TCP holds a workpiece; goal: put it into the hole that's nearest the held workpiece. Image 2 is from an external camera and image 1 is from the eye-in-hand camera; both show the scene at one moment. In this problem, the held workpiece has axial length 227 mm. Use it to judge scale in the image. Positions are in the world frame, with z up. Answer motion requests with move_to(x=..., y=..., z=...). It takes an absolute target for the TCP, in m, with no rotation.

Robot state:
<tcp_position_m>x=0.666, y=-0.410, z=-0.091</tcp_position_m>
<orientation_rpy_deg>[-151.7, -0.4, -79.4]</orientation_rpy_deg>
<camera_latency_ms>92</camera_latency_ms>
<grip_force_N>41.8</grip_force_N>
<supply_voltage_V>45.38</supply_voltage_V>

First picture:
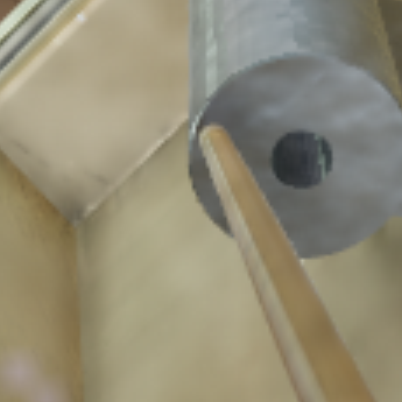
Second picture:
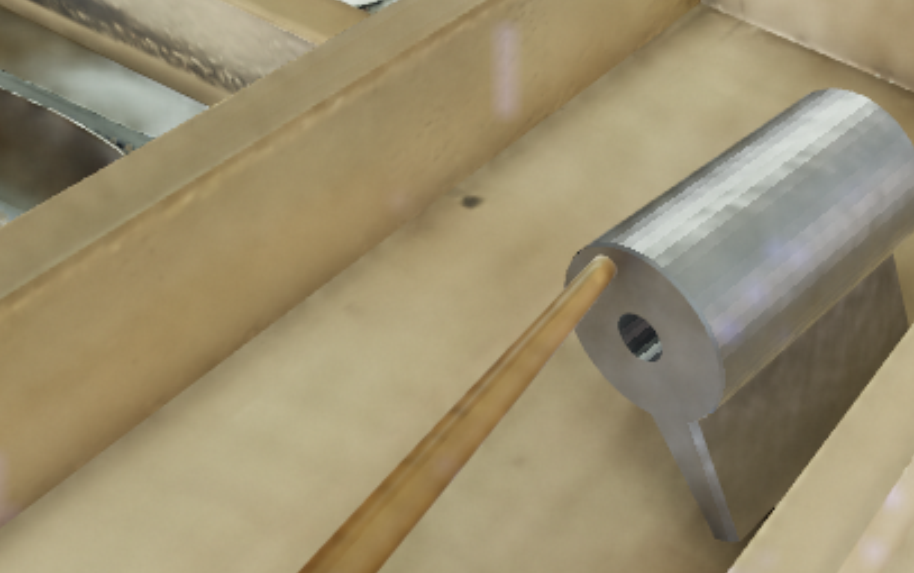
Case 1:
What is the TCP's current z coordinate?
-0.091
